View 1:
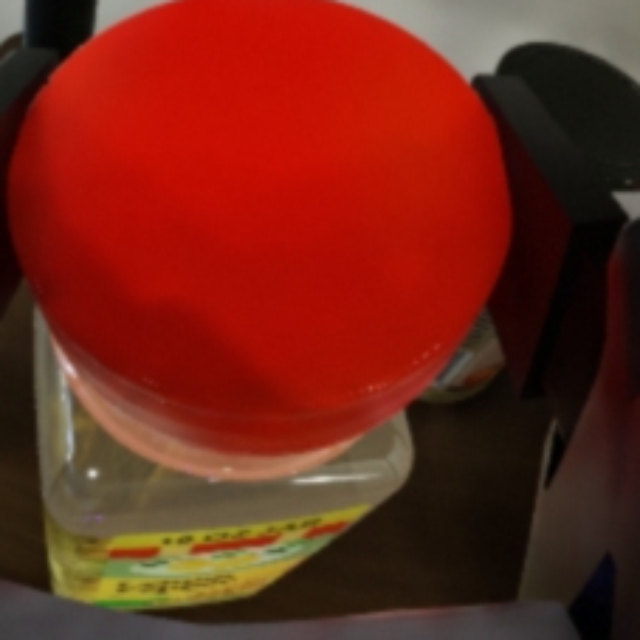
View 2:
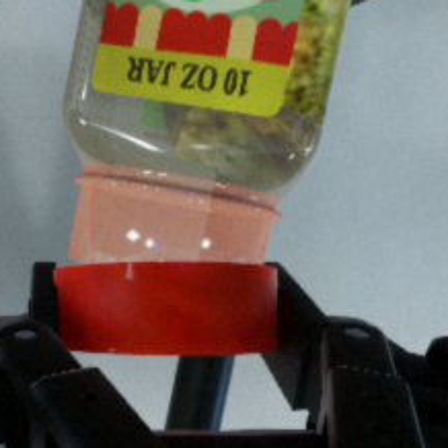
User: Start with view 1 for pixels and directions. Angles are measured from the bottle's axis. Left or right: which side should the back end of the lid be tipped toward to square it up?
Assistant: Right
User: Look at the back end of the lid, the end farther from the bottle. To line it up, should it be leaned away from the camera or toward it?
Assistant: Away
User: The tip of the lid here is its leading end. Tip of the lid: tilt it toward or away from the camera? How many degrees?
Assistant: Toward, 11.4°
